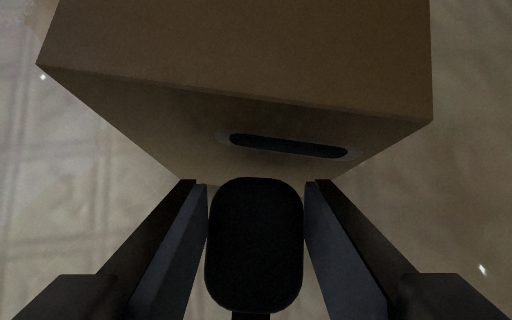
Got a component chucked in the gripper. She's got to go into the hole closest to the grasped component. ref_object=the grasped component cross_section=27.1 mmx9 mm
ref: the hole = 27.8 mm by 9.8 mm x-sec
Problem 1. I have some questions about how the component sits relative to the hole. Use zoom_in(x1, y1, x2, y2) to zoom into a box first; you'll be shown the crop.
zoom_in(110, 40, 390, 320)
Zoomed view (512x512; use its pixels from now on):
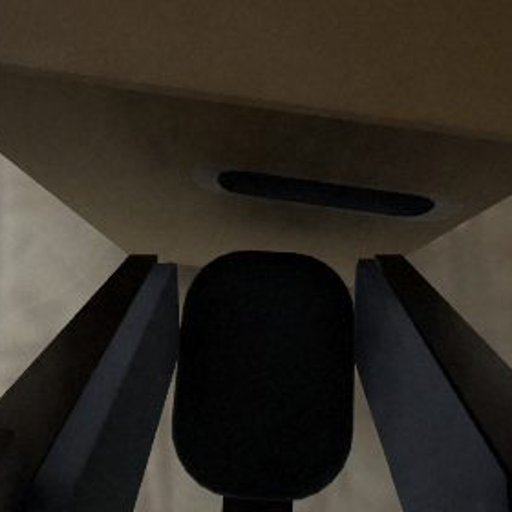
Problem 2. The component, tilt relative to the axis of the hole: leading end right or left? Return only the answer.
Left
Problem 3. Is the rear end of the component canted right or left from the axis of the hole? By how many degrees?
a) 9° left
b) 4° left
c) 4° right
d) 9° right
c
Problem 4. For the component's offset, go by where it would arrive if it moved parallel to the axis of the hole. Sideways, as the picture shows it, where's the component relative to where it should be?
Too far left
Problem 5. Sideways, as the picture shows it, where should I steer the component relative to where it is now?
Further right
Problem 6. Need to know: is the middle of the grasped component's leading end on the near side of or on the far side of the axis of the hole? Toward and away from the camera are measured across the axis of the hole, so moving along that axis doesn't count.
Far side
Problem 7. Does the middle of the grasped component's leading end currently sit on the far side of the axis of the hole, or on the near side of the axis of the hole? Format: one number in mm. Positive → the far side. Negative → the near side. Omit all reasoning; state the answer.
18
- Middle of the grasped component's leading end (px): (272, 252)
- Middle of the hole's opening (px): (324, 195)
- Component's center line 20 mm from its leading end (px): (264, 381)
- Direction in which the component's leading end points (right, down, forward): [0.06, -0.97, 0.24]
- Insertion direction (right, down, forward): [0.13, -0.96, 0.25]
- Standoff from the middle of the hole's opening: 5 mm
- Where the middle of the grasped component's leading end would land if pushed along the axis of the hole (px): (276, 223)
